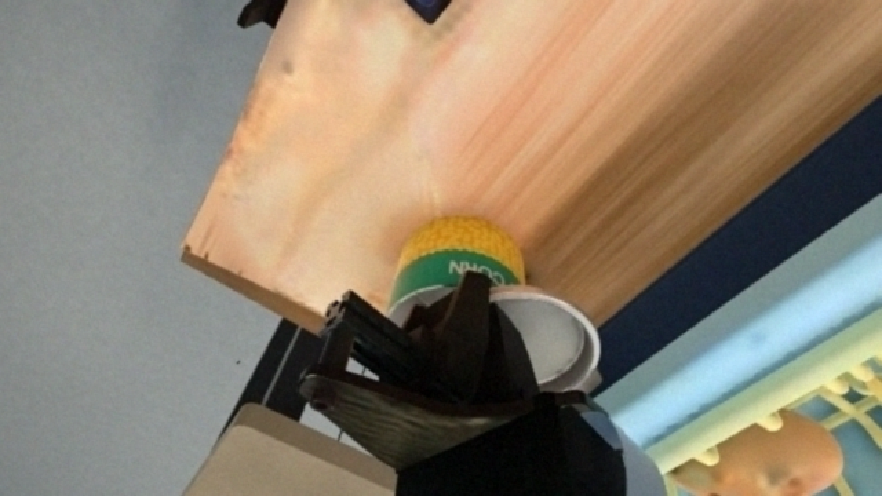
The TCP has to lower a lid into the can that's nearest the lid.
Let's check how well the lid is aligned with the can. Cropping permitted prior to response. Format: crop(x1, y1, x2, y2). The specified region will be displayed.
crop(300, 66, 730, 496)
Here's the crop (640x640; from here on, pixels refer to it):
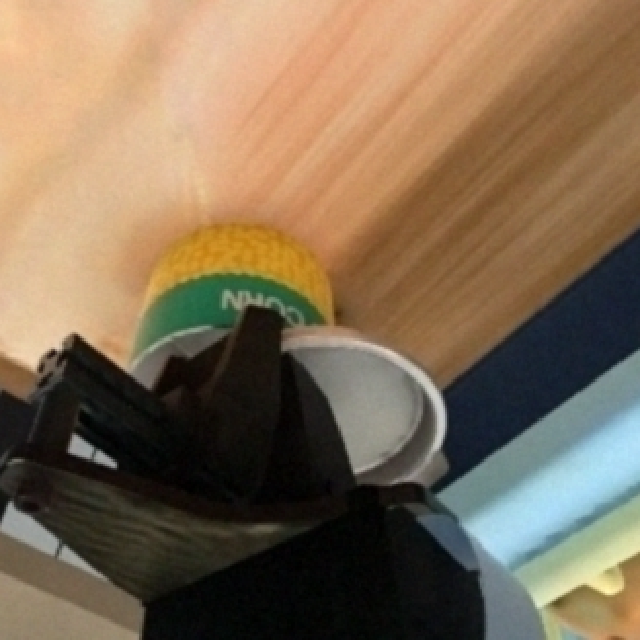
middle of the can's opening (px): (228, 414)
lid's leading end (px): (315, 405)
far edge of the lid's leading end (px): (310, 474)
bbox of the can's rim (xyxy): [123, 330, 336, 486]
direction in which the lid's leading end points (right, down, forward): [0.06, -0.59, 0.81]
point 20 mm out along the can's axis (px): (223, 472)
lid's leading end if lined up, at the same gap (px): (227, 423)
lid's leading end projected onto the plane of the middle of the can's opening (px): (315, 396)
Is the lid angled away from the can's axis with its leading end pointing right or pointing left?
left
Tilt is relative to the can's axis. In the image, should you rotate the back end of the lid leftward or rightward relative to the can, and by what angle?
Leftward, 2°
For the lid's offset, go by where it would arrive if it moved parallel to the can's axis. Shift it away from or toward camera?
Away
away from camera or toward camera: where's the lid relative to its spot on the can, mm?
toward camera, 7.8 mm
